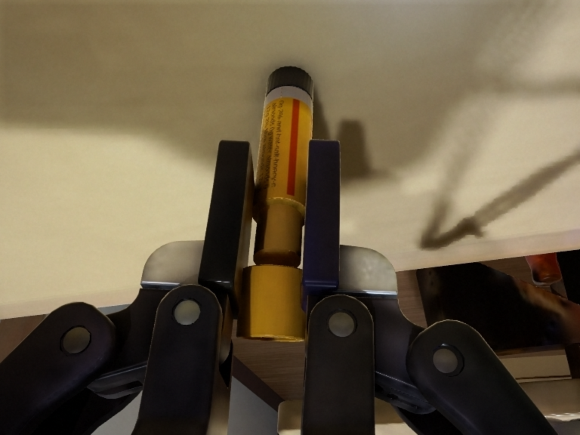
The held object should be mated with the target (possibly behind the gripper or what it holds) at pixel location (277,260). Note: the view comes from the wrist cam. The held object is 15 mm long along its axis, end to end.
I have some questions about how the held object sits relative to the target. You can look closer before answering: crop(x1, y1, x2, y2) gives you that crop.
crop(220, 180, 390, 350)
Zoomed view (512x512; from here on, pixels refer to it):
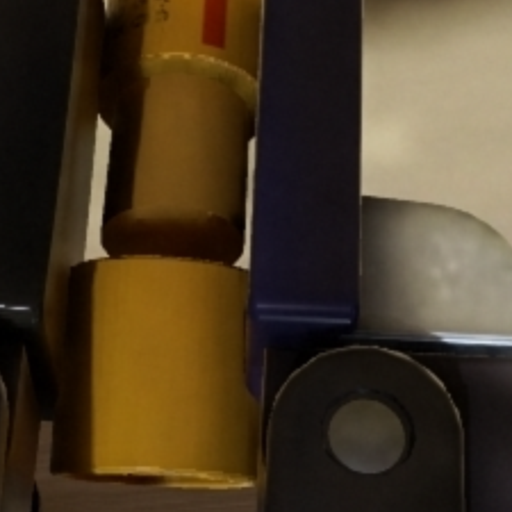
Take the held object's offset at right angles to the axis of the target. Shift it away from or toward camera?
Away
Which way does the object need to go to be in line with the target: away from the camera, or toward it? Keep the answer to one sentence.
It needs to go away from the camera.
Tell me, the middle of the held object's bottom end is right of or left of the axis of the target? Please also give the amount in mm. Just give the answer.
Left, 0.4 mm
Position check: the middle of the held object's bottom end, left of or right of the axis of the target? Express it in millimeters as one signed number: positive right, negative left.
-0.4
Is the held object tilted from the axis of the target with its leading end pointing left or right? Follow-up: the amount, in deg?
Left, 1°
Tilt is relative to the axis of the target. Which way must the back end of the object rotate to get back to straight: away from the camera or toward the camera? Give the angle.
Toward the camera, 19°
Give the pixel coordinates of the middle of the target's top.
(172, 243)
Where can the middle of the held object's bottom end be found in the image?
(165, 274)
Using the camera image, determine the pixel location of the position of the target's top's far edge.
(169, 278)
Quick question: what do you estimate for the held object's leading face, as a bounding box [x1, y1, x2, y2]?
[64, 253, 265, 293]
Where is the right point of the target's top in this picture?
(245, 248)
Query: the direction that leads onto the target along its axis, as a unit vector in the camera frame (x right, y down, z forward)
[0.05, -0.81, 0.58]
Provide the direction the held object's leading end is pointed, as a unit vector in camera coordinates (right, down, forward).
[0.04, -0.96, 0.29]
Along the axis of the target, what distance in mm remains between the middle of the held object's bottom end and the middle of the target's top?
4.9 mm
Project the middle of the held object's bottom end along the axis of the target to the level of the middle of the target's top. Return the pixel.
(169, 220)
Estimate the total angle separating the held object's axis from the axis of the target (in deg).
19°
